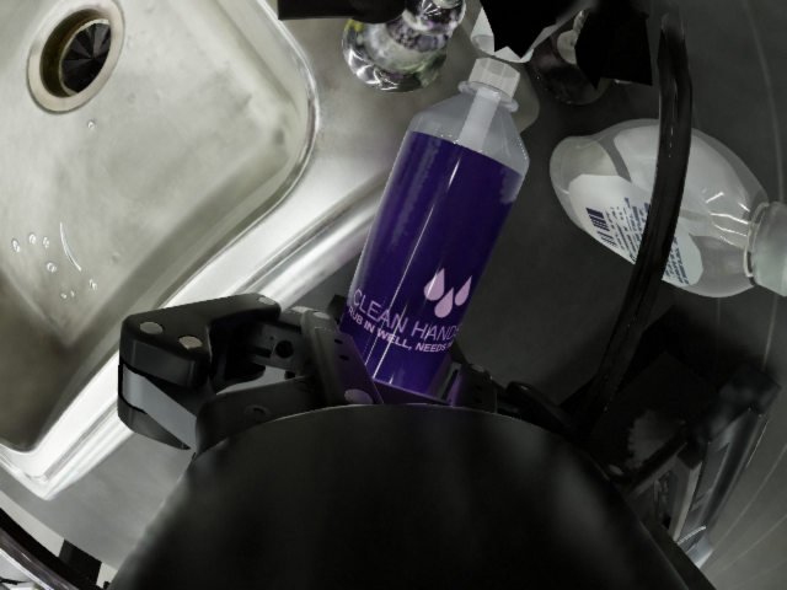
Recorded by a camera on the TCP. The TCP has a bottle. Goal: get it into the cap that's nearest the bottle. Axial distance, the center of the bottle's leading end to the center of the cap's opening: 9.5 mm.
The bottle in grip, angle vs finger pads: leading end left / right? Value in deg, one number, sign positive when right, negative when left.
-0.2
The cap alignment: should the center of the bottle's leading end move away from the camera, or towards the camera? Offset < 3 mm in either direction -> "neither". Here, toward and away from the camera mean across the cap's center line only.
neither
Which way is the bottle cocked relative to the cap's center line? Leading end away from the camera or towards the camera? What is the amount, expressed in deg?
2.2° away
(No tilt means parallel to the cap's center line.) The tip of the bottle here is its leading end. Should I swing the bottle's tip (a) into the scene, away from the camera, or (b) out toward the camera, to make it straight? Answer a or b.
b
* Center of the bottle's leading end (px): [498, 69]
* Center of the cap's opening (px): [500, 48]
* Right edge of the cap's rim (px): [524, 58]
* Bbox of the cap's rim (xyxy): [476, 35, 524, 60]
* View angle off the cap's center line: 68.9°
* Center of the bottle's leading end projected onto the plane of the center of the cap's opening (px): [506, 49]
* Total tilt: 2.2°
